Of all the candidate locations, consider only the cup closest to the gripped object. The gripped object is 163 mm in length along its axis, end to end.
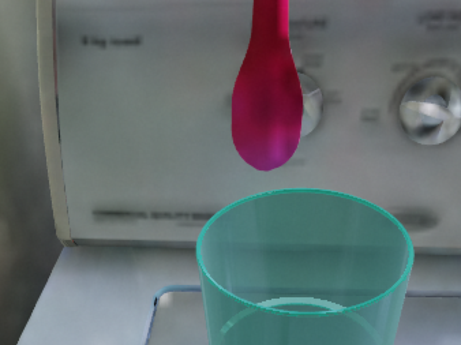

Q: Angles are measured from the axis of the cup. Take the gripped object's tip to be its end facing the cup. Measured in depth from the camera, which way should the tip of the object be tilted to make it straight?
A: Away from the camera
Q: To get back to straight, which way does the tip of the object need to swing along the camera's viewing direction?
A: Away from the camera
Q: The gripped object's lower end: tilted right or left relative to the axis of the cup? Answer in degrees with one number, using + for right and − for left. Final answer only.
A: -2
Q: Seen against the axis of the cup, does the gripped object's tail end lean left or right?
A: right
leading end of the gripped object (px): (262,170)
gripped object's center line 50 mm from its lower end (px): (269,20)
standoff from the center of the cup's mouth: 32.8 mm
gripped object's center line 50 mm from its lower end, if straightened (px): (262,25)
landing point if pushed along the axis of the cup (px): (263,244)
